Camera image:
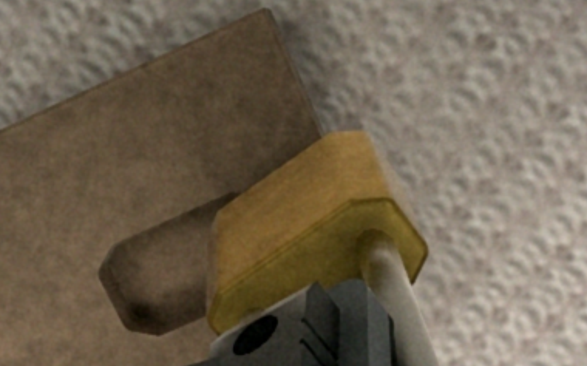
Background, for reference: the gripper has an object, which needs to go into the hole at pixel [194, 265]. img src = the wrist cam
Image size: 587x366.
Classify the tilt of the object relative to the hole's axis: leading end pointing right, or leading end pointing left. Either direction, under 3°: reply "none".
Left
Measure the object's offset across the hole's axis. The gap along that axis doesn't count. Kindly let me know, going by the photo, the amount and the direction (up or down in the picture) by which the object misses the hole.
Up, 15.5 mm
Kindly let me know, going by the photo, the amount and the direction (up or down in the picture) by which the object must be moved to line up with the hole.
Down, 15.5 mm
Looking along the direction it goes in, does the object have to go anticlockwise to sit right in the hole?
No
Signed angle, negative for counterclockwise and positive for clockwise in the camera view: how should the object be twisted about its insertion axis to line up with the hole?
12°
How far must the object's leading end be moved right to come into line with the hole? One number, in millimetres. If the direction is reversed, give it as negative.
-22.8
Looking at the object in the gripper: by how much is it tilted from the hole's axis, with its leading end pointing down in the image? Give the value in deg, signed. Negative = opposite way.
-13
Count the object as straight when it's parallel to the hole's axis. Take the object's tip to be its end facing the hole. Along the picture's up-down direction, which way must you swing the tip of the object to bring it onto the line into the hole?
Downward
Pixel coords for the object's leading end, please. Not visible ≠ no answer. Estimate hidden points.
(302, 208)
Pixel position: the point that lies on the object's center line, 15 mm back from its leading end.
(308, 243)
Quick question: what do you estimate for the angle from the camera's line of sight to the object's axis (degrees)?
24
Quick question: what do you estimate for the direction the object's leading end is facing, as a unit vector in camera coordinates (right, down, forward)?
[-0.10, -0.49, 0.87]
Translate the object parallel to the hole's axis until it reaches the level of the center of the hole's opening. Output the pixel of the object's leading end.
(304, 190)
